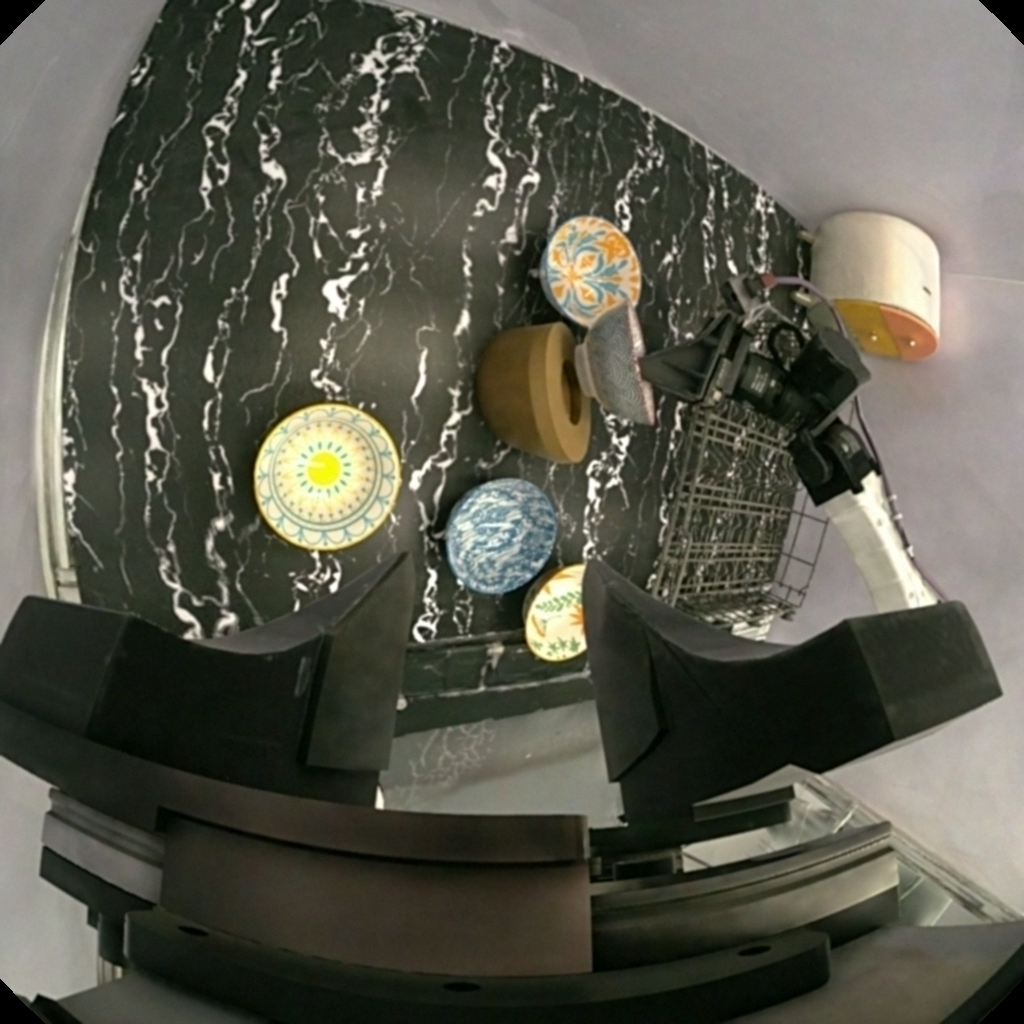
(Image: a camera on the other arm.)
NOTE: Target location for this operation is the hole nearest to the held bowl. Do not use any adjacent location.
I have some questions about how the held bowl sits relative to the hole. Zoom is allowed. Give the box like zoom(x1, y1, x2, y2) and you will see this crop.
zoom(500, 280, 700, 480)
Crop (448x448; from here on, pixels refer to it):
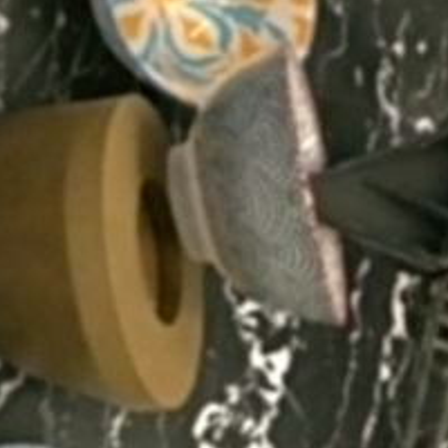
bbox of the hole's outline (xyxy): [135, 174, 182, 326]

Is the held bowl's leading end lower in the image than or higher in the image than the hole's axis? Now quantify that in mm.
18 mm higher
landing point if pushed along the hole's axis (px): (161, 207)
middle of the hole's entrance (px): (160, 250)
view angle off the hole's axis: 74°

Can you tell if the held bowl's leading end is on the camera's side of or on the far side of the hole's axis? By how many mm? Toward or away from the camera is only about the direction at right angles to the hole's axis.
Hard to tell from this view: probably between 2 mm to the far side and 16 mm to the far side. A closer look or another angle would help.
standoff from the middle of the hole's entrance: 10 mm
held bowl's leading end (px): (183, 204)
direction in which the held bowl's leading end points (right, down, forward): [-0.92, 0.10, 0.38]

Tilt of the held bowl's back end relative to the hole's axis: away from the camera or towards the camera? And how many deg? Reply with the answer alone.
3° away

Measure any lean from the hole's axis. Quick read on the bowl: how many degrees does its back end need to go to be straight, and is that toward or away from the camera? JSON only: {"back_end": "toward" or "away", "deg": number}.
{"back_end": "toward", "deg": 3}
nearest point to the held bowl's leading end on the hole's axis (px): (183, 247)

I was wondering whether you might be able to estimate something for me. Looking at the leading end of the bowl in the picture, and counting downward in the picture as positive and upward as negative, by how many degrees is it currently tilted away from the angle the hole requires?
+3°

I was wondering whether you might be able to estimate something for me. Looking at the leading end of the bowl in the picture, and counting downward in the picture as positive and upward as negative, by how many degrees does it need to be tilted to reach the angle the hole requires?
-3°
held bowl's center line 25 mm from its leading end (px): (241, 194)
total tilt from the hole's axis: 4°
